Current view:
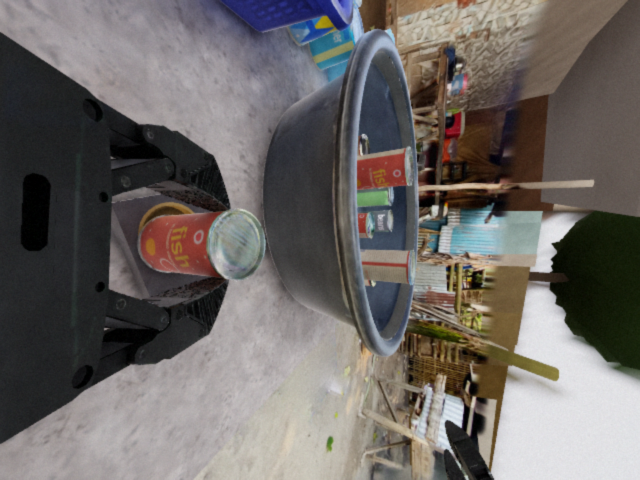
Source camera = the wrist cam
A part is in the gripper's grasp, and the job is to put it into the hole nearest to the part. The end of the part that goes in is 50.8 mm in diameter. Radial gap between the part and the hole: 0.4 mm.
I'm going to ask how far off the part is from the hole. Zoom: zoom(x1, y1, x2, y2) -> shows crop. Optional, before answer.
zoom(90, 140, 280, 330)
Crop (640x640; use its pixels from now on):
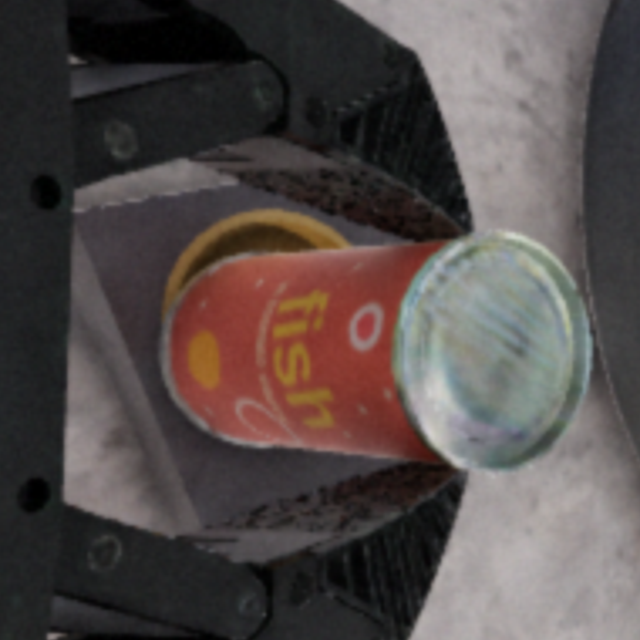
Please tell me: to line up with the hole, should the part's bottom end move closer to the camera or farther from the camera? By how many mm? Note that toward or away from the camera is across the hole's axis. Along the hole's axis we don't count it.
farther, 3.9 mm
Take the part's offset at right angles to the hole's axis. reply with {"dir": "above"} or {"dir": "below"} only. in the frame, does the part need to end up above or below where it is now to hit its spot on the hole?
{"dir": "above"}
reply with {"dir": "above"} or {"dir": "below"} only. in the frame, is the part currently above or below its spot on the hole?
{"dir": "below"}
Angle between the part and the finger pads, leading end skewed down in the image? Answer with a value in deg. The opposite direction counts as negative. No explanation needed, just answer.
0
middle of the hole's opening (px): (284,317)
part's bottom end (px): (269,348)
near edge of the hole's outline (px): (175,314)
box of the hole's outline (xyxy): [175, 220, 371, 414]
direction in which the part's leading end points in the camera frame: [-0.87, 0.00, 0.48]
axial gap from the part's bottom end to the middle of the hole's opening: 0.3 mm
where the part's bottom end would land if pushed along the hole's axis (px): (268,348)
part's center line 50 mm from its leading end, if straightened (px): (393,352)
